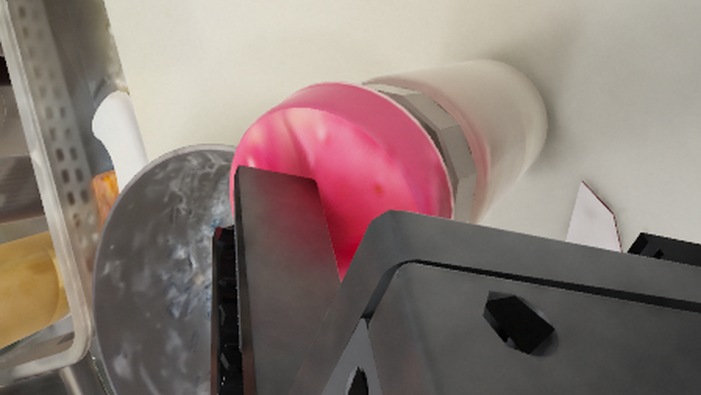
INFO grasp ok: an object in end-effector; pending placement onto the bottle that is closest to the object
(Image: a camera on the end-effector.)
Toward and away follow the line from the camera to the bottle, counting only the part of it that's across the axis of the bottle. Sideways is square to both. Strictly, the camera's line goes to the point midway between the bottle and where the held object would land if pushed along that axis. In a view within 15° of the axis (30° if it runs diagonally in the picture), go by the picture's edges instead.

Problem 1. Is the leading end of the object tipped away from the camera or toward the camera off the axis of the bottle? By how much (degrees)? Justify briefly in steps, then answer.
If it were straight, the object would be seen about 28° from end-on
It's seen about 38° from end-on
Its tail end leans 38 - 28 = 10° away from the camera, so its leading end points toward the camera
Answer: Toward, 10 deg

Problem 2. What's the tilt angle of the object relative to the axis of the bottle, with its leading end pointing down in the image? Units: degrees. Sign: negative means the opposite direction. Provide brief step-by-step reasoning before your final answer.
Leading end at (349, 187)
50 mm back along its center line: (237, 266)
If it were straight, that would be at (249, 222)
The difference has a component of 39.4 px down in the image
At about 4.65 px/mm, that's 39.4 / 4.65 = 8.5 mm
Its tail end leans asin(8.5 / 50) = 10° that way, so its leading end points up in the image
Answer: -10

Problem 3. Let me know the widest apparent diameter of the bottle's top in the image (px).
193 px

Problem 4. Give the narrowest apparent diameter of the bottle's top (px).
169 px

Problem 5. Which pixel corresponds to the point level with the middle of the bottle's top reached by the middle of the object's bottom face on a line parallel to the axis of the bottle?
(363, 182)
